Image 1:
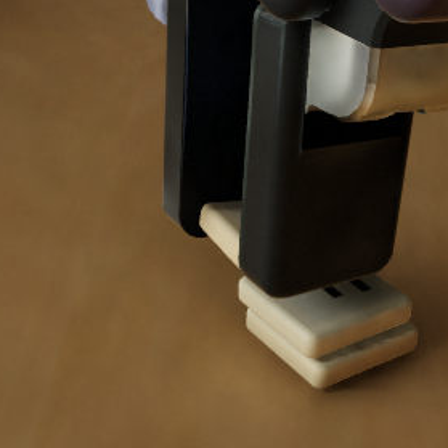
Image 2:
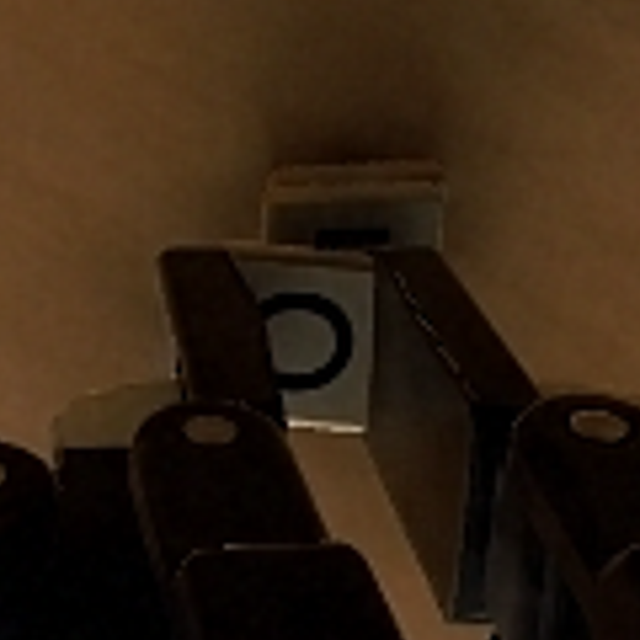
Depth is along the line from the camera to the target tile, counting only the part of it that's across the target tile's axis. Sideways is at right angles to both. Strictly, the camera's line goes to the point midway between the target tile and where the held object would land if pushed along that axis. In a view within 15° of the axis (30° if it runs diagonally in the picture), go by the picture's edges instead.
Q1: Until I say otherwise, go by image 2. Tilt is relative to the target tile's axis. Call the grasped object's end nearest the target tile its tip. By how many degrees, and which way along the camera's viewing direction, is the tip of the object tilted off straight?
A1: 9.3° away from the camera
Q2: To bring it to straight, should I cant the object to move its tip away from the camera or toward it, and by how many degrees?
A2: Tip toward the camera, 9.3°
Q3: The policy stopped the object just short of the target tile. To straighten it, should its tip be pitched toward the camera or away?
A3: Its tip should be pitched toward the camera.
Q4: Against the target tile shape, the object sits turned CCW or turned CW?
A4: CW
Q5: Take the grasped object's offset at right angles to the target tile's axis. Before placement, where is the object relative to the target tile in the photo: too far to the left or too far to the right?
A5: It's too far to the left.
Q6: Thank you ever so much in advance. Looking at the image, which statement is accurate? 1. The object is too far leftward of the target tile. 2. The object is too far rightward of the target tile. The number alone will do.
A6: 1
